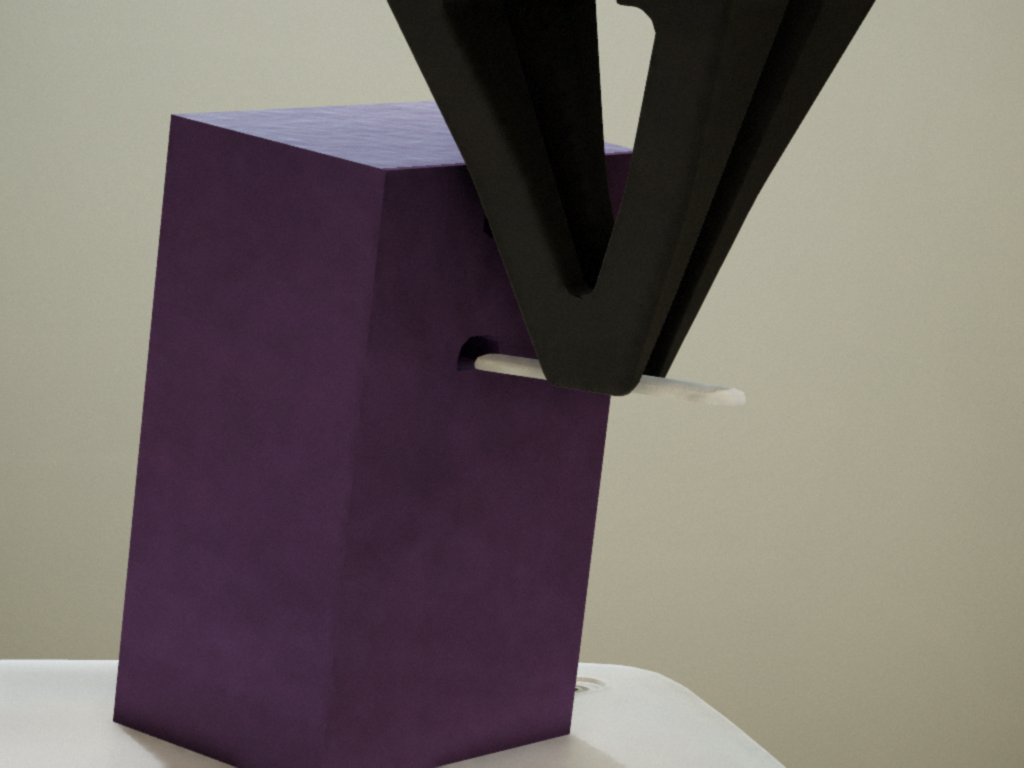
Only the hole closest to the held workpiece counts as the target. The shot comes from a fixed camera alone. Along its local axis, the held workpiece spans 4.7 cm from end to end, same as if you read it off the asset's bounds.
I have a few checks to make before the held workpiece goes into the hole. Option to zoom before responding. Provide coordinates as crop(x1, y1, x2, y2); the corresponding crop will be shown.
crop(390, 270, 560, 440)
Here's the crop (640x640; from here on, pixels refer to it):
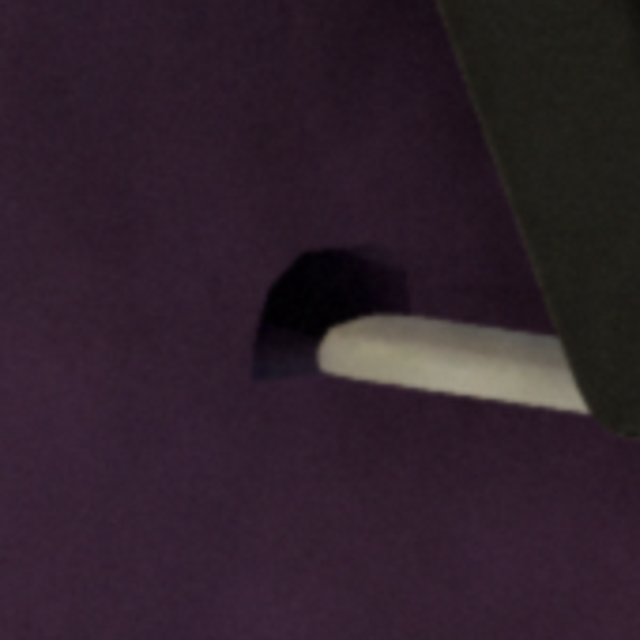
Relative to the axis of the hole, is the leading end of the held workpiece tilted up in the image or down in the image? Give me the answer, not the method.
Down
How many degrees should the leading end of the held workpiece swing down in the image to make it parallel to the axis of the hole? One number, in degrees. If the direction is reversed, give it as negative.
-6.7
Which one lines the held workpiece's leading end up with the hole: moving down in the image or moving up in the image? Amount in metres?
Up, 0.0011 m
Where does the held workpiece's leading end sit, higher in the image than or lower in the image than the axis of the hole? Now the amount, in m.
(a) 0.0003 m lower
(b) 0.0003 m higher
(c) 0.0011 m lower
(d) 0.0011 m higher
c
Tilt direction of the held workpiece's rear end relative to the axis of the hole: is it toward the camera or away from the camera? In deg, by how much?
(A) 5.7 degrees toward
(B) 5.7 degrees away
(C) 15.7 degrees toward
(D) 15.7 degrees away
B
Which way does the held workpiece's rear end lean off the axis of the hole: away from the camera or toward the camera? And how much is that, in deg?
Away, 5.7 degrees
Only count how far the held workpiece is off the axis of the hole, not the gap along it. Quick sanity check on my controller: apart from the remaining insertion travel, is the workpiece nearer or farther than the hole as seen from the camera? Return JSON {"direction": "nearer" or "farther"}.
{"direction": "nearer"}
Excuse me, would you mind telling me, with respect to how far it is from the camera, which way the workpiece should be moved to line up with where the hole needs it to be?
Farther from the camera
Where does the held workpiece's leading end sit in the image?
(331, 336)
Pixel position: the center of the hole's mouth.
(334, 310)
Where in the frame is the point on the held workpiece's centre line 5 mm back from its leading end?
(434, 351)
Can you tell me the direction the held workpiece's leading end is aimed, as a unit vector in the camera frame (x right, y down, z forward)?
[-0.83, -0.12, 0.54]
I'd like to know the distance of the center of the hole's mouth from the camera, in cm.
61.5 cm
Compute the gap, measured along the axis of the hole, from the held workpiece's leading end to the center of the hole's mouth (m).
0.0038 m
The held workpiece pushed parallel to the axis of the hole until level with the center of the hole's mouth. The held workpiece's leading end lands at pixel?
(262, 316)
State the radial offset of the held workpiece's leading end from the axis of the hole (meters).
0.0045 m
